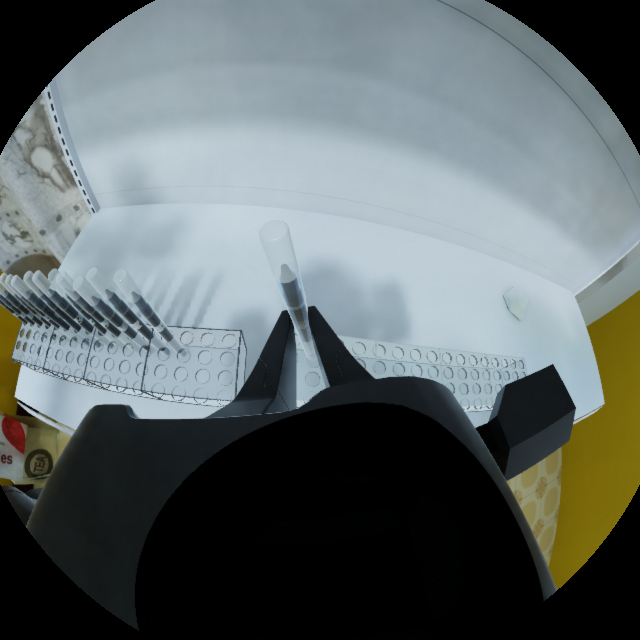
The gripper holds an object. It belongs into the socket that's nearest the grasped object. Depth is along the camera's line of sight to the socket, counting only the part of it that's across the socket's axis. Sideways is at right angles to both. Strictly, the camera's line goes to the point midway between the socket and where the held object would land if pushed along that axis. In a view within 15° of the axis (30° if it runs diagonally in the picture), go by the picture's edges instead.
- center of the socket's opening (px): [314, 360]
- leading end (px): [312, 354]
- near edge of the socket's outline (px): [311, 366]
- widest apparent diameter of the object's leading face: 12 px
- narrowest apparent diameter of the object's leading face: 12 px
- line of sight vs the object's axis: 18°
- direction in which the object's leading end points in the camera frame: [0.07, 0.42, 0.91]
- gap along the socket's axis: 7.8 mm
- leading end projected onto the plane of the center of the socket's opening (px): [311, 357]
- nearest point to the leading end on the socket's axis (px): [315, 357]

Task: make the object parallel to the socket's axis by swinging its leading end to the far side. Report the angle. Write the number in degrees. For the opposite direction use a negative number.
-7

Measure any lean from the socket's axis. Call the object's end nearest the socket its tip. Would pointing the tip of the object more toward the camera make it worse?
No

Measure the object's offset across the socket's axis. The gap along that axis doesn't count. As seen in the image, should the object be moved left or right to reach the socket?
Right

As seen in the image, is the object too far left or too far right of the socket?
Too far left

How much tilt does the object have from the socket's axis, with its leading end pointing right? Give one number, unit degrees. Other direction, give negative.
11

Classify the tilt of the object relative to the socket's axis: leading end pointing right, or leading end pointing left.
right
